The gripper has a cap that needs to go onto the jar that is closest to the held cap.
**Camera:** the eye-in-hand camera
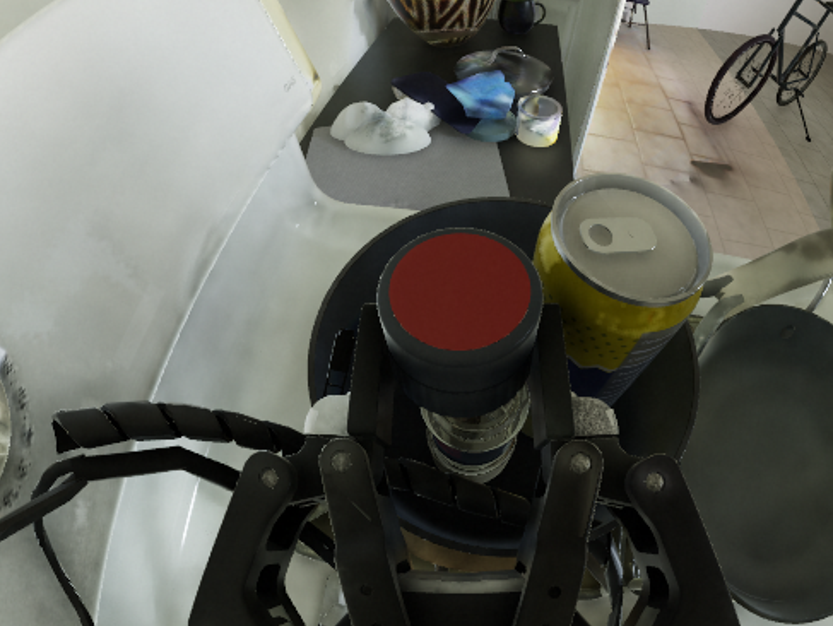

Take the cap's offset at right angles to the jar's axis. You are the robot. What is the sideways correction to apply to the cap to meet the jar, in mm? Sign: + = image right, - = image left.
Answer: +4.9 mm

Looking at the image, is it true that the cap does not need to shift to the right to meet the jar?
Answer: No

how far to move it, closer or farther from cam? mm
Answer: closer, 4.3 mm
